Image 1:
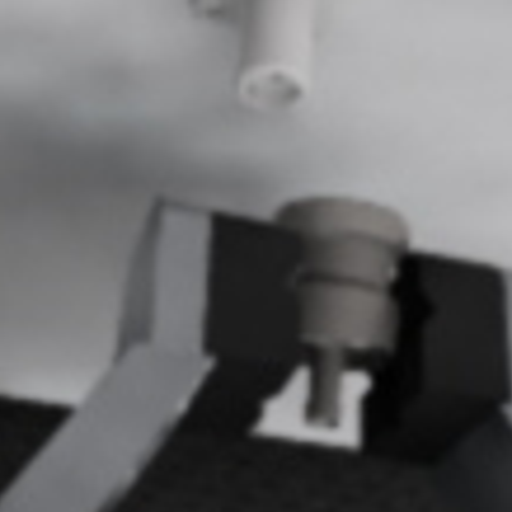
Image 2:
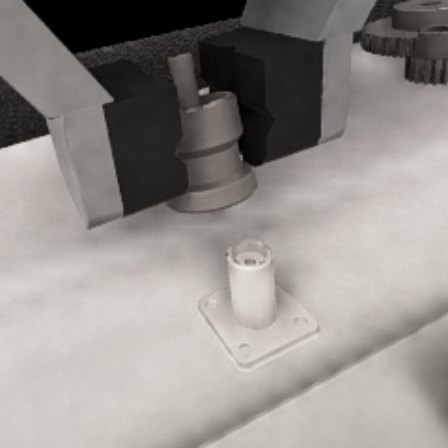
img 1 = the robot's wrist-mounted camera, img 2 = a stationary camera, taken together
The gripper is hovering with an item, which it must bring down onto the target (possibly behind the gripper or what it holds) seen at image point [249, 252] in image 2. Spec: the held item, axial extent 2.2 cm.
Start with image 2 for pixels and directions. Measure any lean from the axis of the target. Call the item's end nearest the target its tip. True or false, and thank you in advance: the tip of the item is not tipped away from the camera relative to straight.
True

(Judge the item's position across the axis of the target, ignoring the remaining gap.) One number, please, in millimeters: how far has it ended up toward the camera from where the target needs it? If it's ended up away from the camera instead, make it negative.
+6.1 mm

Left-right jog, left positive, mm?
-5.4 mm

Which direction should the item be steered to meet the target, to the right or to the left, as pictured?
It should be steered to the right.

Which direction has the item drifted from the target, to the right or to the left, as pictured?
It has drifted to the left.

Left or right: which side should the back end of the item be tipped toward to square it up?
Right

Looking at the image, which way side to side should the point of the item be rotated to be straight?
Left
